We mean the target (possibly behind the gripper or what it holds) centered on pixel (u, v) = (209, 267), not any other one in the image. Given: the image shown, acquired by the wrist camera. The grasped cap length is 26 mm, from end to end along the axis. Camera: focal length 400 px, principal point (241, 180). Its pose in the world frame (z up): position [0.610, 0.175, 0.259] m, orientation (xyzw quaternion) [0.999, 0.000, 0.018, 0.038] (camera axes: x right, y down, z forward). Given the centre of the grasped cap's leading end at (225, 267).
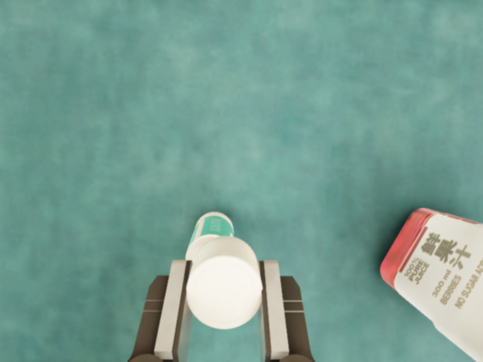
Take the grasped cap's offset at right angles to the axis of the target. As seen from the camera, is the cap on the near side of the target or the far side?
near
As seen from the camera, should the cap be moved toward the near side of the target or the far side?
far
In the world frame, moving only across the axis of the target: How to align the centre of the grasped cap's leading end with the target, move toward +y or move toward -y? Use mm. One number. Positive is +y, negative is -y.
-7.2
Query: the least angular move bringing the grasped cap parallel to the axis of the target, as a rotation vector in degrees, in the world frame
[-2, 1, 0]
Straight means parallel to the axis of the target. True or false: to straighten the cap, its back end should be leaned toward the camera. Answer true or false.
true
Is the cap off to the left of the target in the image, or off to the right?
It's off to the right.
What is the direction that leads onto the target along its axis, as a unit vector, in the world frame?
[0.00, 0.00, -1.00]
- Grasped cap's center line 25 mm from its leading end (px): (224, 292)
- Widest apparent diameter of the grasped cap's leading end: 65 px
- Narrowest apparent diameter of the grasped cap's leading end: 62 px
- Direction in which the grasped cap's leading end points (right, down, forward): [-0.03, -0.12, 0.99]
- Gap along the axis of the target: 23.5 mm
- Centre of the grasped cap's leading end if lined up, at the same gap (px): (207, 285)
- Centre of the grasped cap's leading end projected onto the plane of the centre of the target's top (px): (225, 251)
